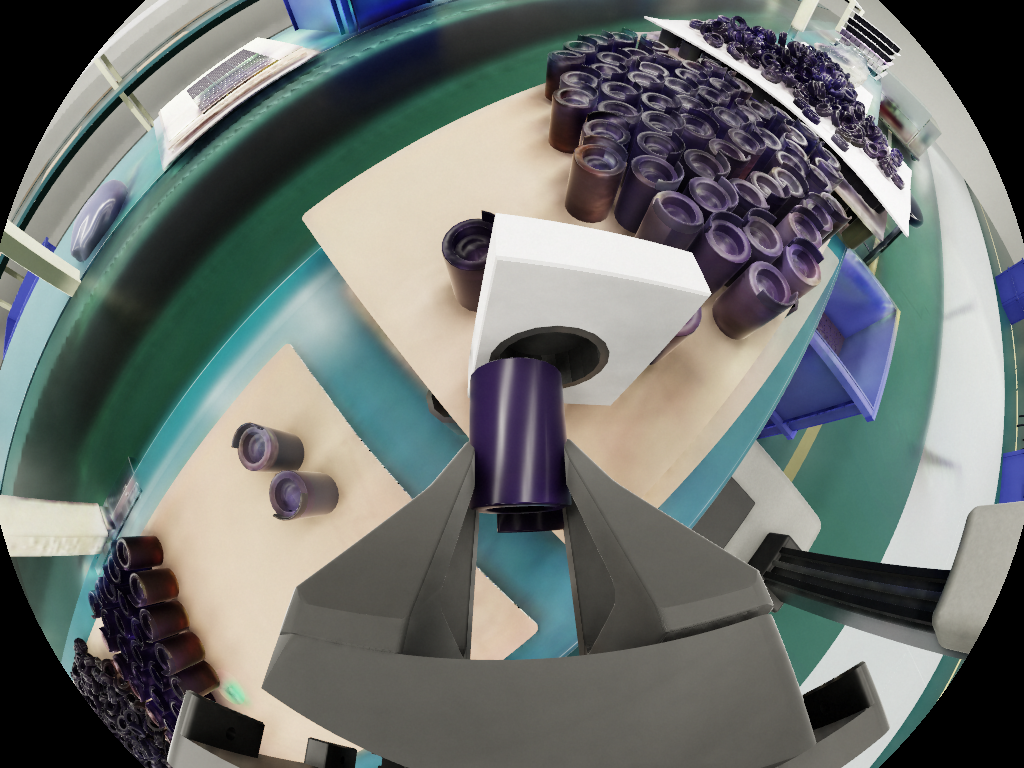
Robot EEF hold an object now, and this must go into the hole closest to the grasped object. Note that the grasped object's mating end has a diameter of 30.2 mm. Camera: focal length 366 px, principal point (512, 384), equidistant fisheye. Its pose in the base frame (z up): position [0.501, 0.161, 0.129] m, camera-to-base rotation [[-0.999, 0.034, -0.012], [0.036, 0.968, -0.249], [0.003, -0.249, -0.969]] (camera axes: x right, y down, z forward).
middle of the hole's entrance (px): (549, 362)
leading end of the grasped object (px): (515, 378)
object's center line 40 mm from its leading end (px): (520, 499)
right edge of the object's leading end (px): (561, 375)
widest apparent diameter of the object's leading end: 91 px
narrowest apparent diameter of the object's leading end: 40 px
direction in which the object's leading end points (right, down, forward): [-0.03, -0.91, 0.42]
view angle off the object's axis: 64.1°
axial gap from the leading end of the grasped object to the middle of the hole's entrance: 3.8 mm
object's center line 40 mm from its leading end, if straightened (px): (520, 498)
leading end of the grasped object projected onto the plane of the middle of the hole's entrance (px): (515, 368)
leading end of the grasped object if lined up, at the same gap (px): (550, 372)

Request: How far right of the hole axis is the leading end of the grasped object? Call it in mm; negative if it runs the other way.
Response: -11.6

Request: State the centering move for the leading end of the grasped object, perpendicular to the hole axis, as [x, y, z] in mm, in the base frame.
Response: [-11.4, -0.7, 3.2]

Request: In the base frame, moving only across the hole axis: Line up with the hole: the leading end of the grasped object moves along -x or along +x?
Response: -x

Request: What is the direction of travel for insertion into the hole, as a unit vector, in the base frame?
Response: [0.00, -0.97, -0.24]

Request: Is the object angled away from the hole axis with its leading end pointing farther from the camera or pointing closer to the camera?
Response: closer

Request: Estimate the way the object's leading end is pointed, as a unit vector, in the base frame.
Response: [-0.01, -0.98, -0.18]

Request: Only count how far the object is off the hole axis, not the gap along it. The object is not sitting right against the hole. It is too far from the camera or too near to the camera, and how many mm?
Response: Too far from the camera, by 2.3 mm.

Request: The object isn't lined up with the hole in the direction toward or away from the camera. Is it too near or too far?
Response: Too far

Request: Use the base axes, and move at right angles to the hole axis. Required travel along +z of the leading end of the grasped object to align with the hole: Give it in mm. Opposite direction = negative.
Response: 3.2
